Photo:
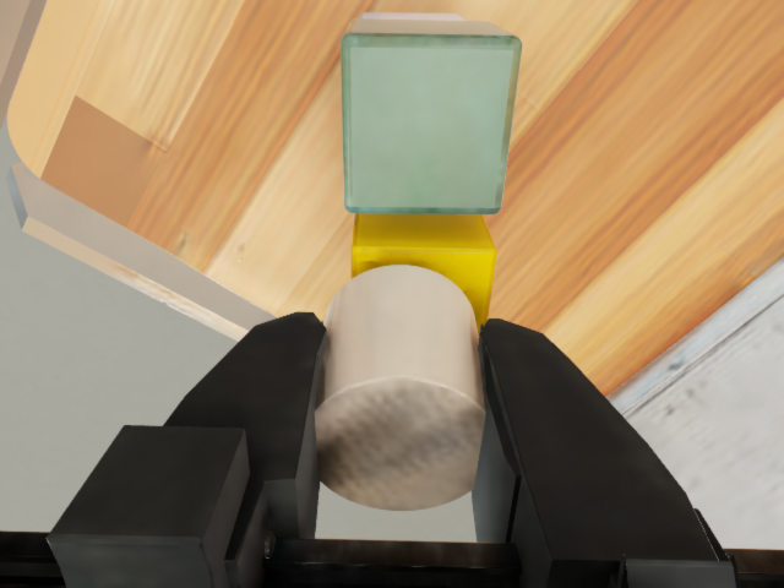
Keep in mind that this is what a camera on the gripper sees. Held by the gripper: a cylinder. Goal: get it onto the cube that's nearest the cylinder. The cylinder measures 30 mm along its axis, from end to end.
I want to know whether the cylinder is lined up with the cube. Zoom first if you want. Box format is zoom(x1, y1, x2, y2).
zoom(190, 180, 540, 530)
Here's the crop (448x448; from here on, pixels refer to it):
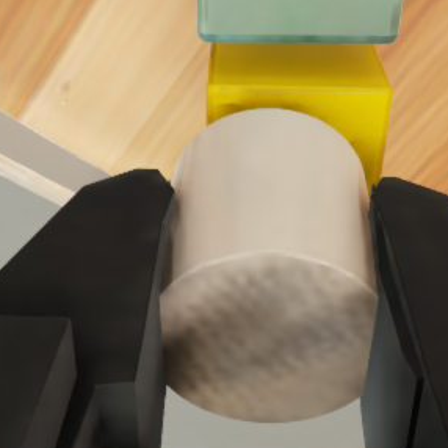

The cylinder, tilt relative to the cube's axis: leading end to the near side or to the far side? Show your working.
If it were straight, the cylinder would be seen about 35° from end-on
It's seen about 37° from end-on
Its rear end leans 37 - 35 = 2° to the far side, so its leading end points to the near side
Final answer: Near side

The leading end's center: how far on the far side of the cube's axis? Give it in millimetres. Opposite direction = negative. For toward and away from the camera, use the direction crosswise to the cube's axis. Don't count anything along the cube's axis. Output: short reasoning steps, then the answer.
Leading end at x=268, y=189, cube at x=294, y=168
Gap along the axis ≈ 5.7 mm
Pushed straight on, it lands at x=267, y=168
Its miss has a component of 2.0 px to the near side
Scale that way ≈ 5.38 px/mm
Offset = 2.0 / 5.38 = 0.4 mm
Final answer: -0.4
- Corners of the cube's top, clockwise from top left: x=203, y=85, x=396, y=90, x=373, y=241, x=204, y=238
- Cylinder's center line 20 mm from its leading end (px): x=268, y=285
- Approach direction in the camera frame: [-0.01, -0.51, 0.86]
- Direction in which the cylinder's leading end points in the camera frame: [0.01, -0.55, 0.84]
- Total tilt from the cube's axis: 3°
